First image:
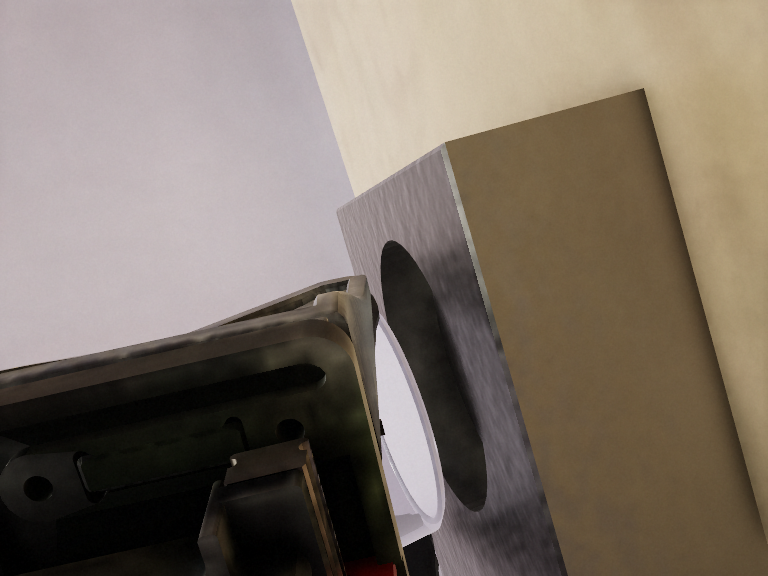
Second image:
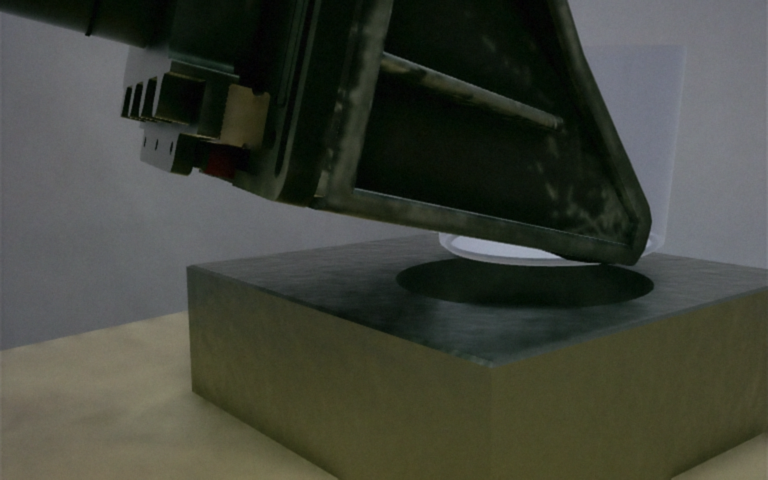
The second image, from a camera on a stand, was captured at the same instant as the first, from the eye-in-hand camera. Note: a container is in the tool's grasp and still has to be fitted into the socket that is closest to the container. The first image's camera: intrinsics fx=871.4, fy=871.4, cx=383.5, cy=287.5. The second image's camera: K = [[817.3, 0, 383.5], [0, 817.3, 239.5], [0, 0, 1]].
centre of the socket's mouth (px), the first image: [428, 375]
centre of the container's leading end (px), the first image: [399, 411]
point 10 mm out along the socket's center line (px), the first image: [381, 390]
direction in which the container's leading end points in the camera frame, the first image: [0.93, -0.29, 0.23]
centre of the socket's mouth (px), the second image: [521, 278]
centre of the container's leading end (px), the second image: [549, 245]
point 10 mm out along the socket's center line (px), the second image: [522, 233]
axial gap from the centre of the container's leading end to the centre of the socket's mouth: 4.2 mm
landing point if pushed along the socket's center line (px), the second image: [548, 262]
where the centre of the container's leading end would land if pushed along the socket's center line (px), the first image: [417, 405]

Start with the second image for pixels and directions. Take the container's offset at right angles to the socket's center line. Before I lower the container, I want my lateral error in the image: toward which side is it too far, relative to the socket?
The right.

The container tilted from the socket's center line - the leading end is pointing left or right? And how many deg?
right, 1 degree

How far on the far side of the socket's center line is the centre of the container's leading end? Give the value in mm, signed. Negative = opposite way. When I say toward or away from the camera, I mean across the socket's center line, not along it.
20.6

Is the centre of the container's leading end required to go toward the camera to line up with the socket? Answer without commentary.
yes

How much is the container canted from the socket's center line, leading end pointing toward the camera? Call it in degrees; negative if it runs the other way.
-1

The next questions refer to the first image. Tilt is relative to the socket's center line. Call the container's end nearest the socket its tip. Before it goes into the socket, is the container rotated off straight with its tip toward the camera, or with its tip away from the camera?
It's rotated with its tip away from the camera.
